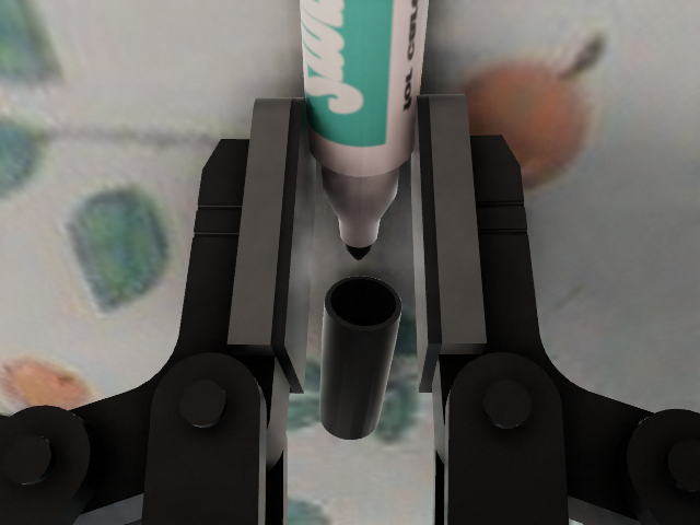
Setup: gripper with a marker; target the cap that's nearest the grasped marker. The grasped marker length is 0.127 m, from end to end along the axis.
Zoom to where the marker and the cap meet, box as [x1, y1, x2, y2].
[160, 100, 480, 420]
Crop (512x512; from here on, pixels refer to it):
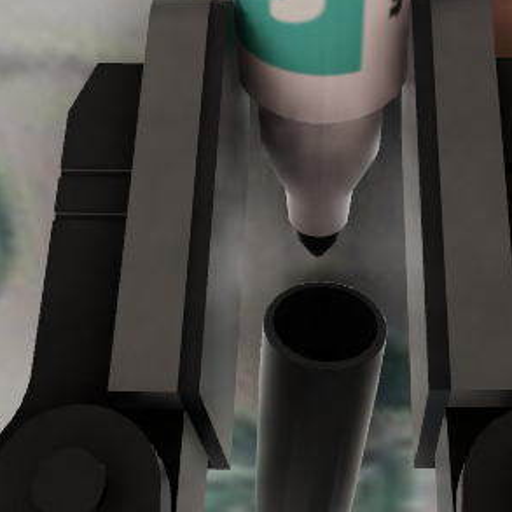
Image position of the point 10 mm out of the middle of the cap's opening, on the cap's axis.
(333, 262)
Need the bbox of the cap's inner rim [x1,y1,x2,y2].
[273, 286, 377, 361]
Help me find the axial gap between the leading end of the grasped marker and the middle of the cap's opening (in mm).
13.7 mm
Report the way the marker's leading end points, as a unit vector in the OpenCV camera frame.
[-0.01, 0.65, 0.76]
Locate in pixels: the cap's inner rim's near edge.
(321, 361)
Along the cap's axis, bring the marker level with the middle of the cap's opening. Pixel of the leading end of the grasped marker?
(308, 336)
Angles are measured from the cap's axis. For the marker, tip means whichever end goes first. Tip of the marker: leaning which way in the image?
Right
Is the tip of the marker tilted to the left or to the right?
The tip is tilted to the right.
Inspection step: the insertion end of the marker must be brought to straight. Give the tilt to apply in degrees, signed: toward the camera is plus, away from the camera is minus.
7.6°
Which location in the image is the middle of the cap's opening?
(325, 323)
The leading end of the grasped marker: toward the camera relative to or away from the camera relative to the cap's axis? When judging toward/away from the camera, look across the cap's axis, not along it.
Toward
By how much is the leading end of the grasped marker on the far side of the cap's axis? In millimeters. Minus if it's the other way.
-2.6
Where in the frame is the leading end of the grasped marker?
(317, 251)
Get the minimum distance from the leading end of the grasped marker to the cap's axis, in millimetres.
3.3 mm
